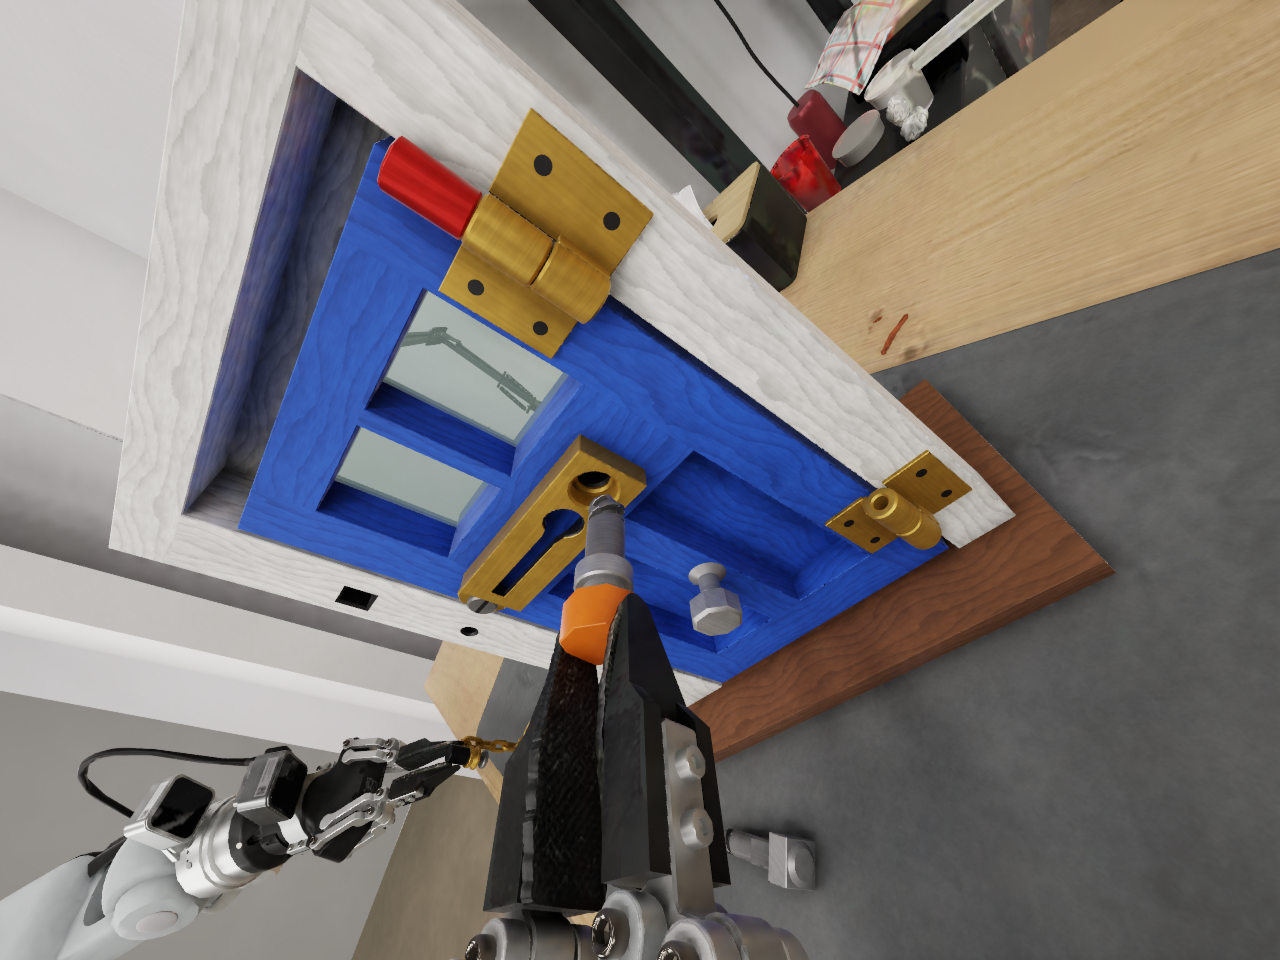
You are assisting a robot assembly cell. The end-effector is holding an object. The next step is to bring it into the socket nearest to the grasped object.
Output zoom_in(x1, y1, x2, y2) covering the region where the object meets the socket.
zoom_in(510, 390, 770, 650)
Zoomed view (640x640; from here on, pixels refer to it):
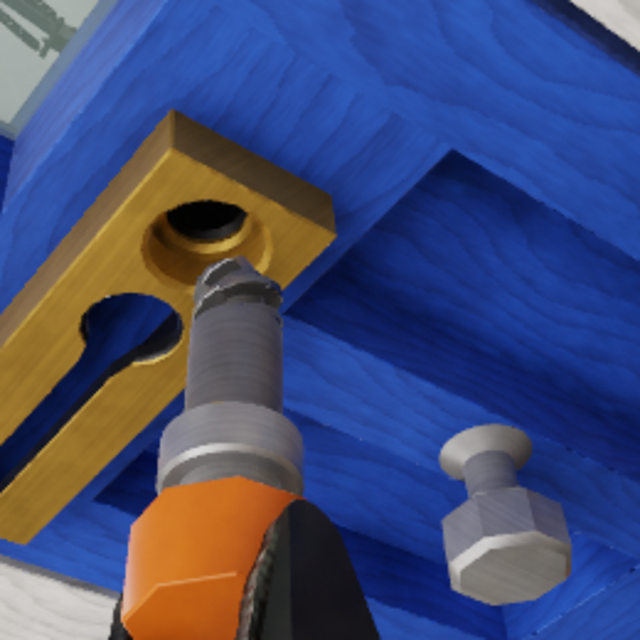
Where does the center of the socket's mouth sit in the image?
(207, 247)
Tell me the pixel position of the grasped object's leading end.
(239, 260)
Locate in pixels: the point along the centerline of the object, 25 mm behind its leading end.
(234, 402)
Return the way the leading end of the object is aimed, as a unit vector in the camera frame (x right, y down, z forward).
[-0.02, -0.68, 0.74]
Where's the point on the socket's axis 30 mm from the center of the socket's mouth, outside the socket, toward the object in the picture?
(208, 402)
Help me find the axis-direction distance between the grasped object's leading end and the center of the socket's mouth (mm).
12.2
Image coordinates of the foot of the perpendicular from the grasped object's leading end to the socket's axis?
(207, 306)
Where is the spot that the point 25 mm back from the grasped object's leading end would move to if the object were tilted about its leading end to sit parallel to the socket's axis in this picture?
(245, 400)
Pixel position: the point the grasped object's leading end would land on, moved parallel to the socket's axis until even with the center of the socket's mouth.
(237, 202)
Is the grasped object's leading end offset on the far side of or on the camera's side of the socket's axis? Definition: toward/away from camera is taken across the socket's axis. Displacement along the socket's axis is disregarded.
camera's side
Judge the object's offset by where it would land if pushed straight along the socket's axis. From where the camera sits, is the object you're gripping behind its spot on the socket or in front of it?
In front
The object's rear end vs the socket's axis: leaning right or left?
left
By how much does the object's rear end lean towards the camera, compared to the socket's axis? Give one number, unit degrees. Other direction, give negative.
-1
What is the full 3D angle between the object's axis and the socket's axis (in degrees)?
3
